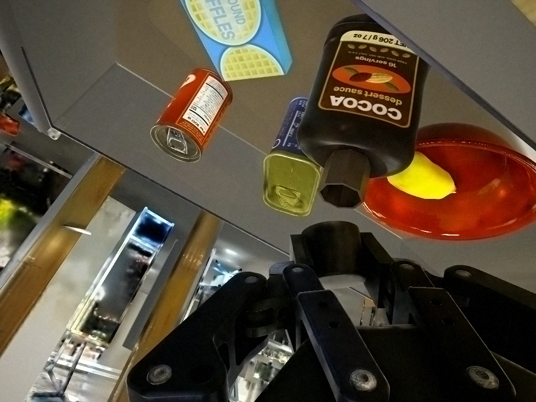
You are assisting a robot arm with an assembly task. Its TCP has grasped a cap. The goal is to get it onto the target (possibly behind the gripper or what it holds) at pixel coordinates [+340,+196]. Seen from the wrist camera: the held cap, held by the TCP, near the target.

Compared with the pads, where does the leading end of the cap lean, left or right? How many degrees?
0 deg

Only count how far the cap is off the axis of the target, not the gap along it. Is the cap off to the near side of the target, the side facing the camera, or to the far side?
far

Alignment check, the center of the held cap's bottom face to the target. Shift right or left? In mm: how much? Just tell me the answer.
right, 1 mm
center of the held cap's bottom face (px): [329, 232]
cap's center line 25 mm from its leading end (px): [335, 279]
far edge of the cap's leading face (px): [326, 242]
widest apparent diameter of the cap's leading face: 58 px
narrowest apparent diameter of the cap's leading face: 22 px
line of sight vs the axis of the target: 57 deg
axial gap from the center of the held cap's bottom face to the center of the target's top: 20 mm
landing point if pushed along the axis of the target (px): [337, 201]
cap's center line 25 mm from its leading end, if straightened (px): [318, 276]
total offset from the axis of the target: 6 mm
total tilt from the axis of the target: 20 deg
